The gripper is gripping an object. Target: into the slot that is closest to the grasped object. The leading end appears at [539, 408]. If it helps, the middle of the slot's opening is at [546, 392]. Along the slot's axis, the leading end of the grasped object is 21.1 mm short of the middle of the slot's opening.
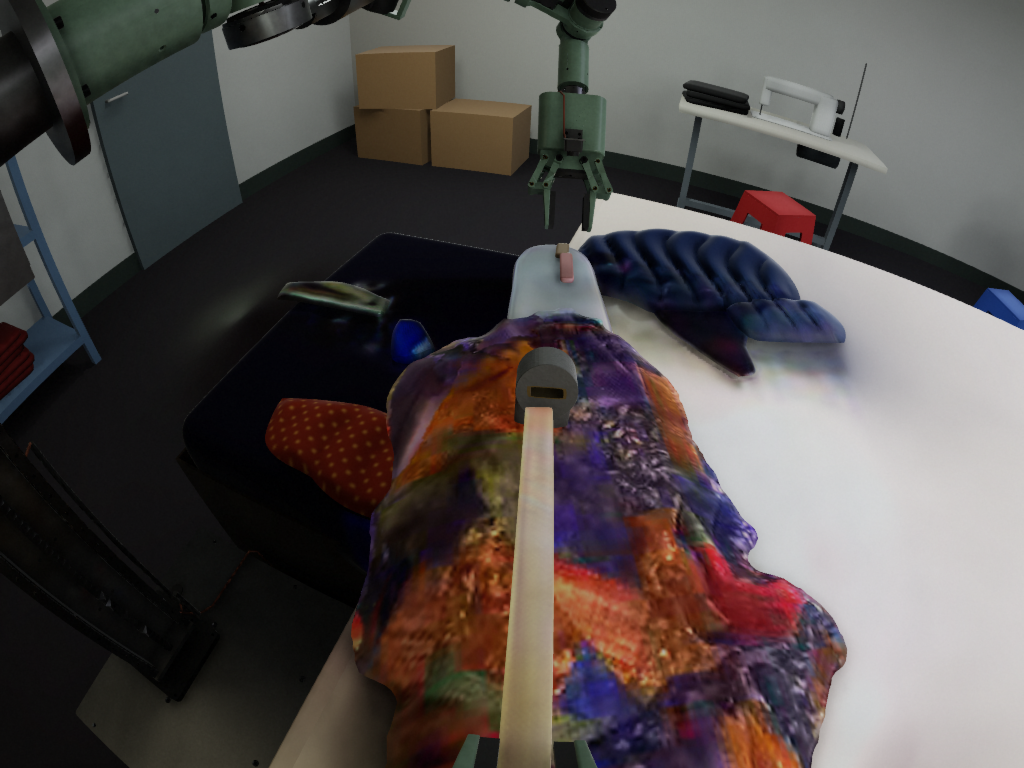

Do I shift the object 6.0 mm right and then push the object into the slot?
No. Twist the object 3° clockwise, as seen from its rear end. Then make that move, and push it straight in.
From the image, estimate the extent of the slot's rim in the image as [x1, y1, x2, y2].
[530, 387, 563, 398]
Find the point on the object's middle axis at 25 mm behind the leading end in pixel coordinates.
[538, 426]
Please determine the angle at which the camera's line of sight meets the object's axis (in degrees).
32
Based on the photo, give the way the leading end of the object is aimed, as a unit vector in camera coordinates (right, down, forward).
[0.06, -0.49, 0.87]
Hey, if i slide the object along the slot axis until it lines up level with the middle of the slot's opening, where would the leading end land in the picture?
[539, 394]
